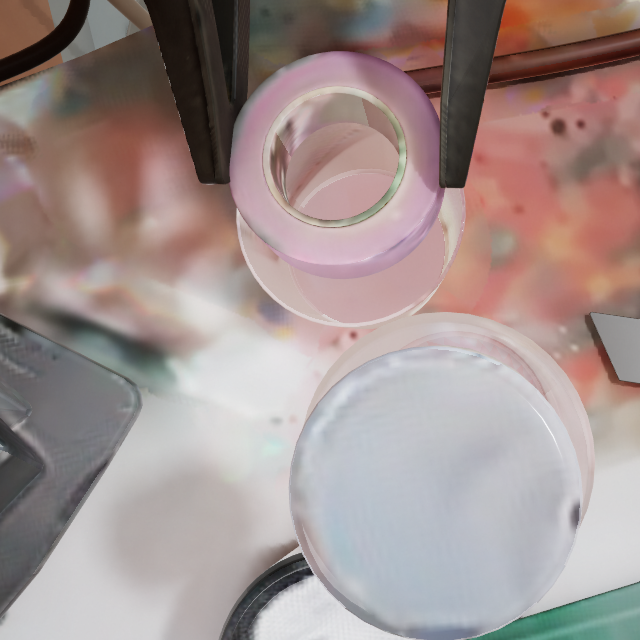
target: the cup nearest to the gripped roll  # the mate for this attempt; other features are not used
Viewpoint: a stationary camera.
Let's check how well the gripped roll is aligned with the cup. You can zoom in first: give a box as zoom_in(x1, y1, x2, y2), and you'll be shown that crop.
zoom_in(140, 30, 510, 400)
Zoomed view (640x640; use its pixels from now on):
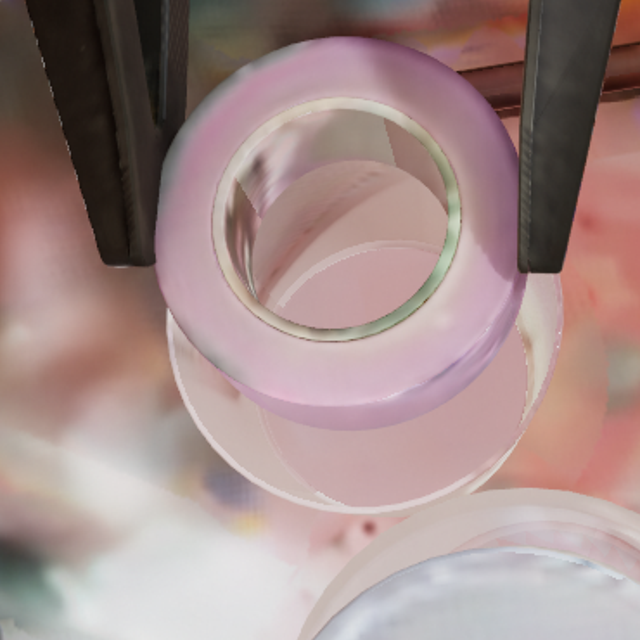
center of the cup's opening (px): (361, 314)
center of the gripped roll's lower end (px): (353, 259)
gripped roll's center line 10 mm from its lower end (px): (342, 236)
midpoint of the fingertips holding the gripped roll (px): (335, 262)
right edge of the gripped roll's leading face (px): (529, 253)
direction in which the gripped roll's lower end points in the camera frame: [0.15, 0.12, 0.98]

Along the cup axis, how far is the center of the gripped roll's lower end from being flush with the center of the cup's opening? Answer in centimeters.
Unclear from nearly end-on: about 1.50 to 3.70 cm. A look from the side would settle it.
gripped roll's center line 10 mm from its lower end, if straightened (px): (344, 239)
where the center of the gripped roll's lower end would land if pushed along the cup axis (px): (371, 301)

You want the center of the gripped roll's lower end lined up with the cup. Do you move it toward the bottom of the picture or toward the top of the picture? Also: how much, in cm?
0.18 cm down

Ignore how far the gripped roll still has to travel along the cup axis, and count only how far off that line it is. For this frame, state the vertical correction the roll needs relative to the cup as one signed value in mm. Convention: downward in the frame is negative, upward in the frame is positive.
-1.8 mm

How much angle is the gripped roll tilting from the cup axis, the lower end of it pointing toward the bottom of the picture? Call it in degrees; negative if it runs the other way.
2
